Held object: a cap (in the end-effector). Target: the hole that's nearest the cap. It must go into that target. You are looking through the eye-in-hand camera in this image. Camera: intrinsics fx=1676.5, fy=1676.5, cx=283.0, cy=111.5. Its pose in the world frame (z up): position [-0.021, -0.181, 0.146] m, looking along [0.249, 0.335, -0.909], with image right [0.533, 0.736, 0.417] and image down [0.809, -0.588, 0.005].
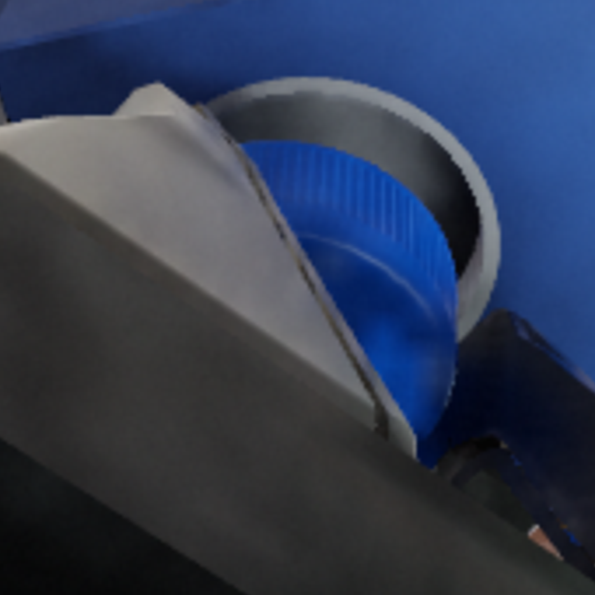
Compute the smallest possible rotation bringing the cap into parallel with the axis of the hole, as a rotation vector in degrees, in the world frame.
[0, -2, -1]

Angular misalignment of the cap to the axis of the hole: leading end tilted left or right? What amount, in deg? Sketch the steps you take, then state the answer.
Leading end at (281, 292)
10 mm back along its center line: (275, 361)
If it were straight, that would be at (272, 358)
The difference has a component of 3.0 px right
At about 12.51 px/mm, that's 3.0 / 12.51 = 0.2 mm
Its rear end leans asin(0.2 / 10) = 1° that way, so its leading end points left
=> left, 1°

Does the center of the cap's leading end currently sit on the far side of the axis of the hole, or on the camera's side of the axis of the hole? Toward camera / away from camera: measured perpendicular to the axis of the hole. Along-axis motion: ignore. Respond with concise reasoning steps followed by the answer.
Leading end at (281, 292), hole at (312, 246)
Gap along the axis ≈ 6.9 mm
Pushed straight in, it lands at (287, 251)
Its miss has a component of 7.4 px away from the camera
Scale that way ≈ 9.7 px/mm
Offset = 7.4 / 9.7 = 0.8 mm
=> far side

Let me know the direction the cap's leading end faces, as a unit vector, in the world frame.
[-0.12, 0.61, -0.79]

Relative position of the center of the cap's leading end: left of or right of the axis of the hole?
left

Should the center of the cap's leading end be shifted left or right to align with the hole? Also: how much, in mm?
right, 2.1 mm
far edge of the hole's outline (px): (293, 386)
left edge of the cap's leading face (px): (108, 272)
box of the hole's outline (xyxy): [142, 92, 483, 388]
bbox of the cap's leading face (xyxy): [108, 139, 456, 431]
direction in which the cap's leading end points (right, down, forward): [0.05, -0.46, 0.89]
